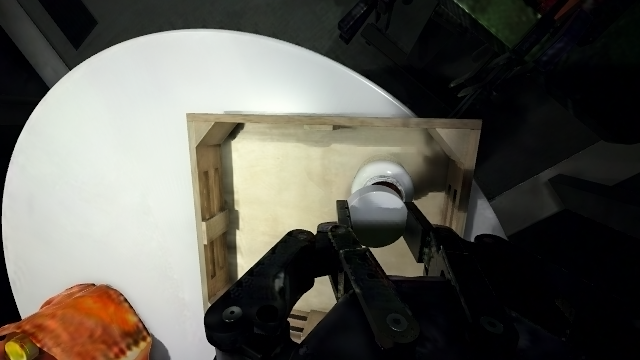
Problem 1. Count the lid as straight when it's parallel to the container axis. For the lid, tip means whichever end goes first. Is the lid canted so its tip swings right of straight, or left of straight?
Left

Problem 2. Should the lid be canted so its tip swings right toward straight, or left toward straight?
Right

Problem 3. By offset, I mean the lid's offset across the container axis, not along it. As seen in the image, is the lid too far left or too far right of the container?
Too far left

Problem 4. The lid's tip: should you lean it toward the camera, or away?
away

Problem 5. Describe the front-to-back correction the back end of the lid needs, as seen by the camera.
Leaning toward the camera

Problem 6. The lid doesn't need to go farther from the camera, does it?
Yes, it does.
